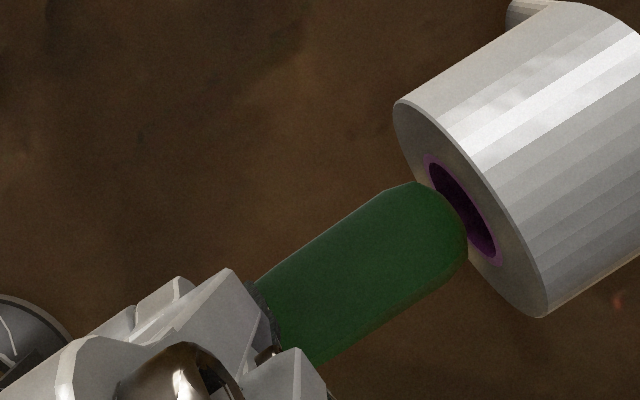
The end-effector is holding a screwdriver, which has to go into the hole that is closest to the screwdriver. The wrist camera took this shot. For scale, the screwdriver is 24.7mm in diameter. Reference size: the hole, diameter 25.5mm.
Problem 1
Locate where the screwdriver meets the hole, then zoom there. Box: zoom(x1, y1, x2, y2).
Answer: zoom(200, 40, 490, 330)
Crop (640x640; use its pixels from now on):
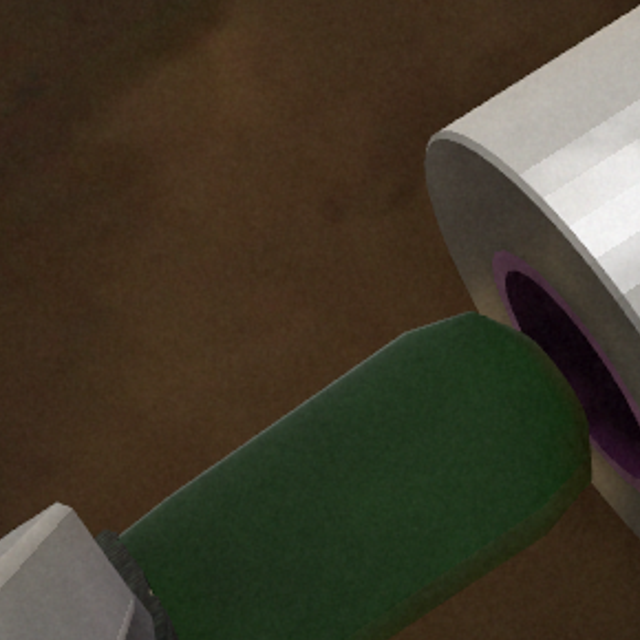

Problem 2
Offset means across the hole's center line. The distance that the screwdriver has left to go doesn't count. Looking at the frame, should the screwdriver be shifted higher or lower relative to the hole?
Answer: Lower

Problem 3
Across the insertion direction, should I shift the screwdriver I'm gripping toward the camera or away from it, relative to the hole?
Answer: I should shift it away from the camera.

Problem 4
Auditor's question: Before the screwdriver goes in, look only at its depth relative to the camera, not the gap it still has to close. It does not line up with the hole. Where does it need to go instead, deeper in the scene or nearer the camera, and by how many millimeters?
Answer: Deeper in the scene, 2 mm
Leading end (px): (554, 381)
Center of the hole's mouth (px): (576, 375)
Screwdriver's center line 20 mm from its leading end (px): (390, 489)
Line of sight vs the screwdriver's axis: 79°
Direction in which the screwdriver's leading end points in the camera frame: [0.84, -0.54, 0.03]
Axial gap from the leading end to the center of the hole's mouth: 0.003 m
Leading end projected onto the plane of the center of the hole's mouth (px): (575, 368)
